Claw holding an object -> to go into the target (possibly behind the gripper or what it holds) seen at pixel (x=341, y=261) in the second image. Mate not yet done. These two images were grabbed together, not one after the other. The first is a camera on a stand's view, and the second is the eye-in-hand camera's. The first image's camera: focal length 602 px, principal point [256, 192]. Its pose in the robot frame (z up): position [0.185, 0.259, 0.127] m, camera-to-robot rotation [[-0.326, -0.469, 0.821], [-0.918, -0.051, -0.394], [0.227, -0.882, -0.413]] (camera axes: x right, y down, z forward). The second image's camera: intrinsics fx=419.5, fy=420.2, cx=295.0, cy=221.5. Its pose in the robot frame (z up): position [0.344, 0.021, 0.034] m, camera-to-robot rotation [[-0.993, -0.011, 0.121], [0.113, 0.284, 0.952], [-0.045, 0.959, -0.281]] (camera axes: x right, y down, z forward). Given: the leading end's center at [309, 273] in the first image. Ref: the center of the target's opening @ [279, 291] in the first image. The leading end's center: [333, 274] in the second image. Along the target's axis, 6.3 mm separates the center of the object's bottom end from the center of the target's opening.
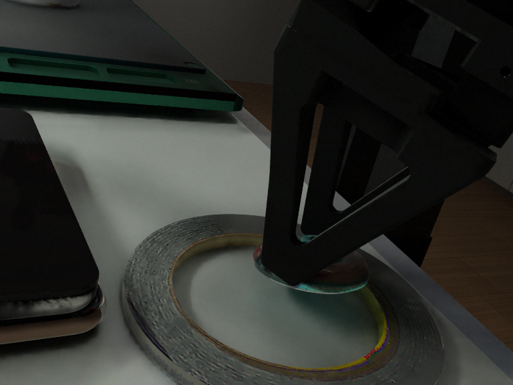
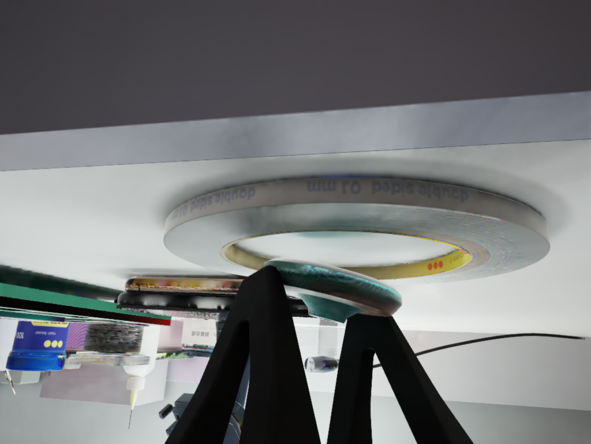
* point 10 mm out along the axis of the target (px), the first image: [285, 268]
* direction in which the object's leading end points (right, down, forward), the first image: [-0.14, 0.96, 0.24]
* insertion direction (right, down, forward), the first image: [-0.23, 0.88, 0.41]
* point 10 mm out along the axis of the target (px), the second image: [341, 291]
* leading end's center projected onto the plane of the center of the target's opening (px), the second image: [333, 254]
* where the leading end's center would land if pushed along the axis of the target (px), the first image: [305, 287]
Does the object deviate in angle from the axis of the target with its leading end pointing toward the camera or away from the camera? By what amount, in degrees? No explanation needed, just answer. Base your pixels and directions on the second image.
toward, 1 deg
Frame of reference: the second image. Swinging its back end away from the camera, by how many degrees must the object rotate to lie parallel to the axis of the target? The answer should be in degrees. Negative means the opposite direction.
-1
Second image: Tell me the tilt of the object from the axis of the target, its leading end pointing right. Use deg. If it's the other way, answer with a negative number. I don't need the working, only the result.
12
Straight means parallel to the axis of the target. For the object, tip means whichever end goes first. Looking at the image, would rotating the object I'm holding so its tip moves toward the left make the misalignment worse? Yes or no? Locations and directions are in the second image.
No
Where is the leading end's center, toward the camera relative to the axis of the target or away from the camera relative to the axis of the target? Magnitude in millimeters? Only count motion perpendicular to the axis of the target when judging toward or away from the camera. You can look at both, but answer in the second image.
toward, 11.7 mm
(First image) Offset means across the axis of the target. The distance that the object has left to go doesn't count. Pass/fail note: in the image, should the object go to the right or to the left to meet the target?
To the left
